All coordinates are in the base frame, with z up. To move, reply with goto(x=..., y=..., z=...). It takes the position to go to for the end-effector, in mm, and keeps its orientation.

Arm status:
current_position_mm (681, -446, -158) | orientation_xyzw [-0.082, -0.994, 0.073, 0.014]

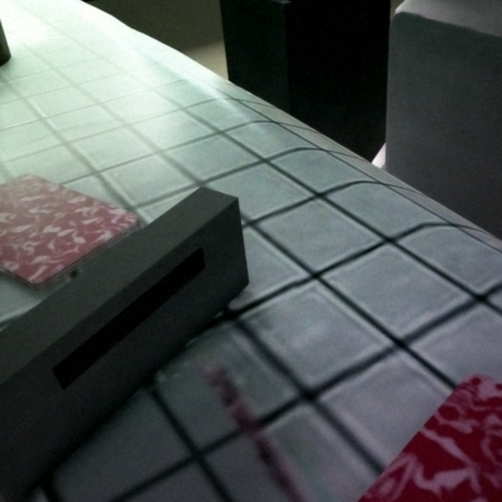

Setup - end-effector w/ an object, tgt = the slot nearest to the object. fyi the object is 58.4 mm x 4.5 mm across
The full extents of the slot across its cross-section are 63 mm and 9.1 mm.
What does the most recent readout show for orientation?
[-0.082, -0.994, 0.073, 0.014]
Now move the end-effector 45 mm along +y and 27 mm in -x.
goto(x=654, y=-401, z=-158)
